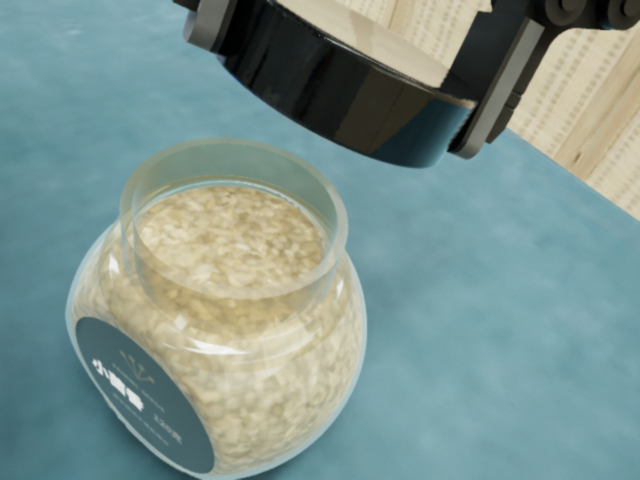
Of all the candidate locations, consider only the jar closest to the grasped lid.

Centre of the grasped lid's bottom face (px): (329, 98)
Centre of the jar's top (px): (239, 207)
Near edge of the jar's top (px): (214, 297)
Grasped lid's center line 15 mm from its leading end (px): (357, 44)
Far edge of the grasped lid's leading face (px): (323, 65)
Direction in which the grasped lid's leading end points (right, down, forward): [-0.45, 0.77, 0.46]
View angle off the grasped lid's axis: 75.8°
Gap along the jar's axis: 27.4 mm
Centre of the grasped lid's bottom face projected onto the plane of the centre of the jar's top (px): (309, 176)
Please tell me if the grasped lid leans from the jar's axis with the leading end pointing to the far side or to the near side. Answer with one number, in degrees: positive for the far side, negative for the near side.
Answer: -15.9
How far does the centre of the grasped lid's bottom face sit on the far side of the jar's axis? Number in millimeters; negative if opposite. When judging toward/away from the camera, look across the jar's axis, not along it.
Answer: 19.2
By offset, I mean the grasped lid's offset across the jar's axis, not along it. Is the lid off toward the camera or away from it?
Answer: away
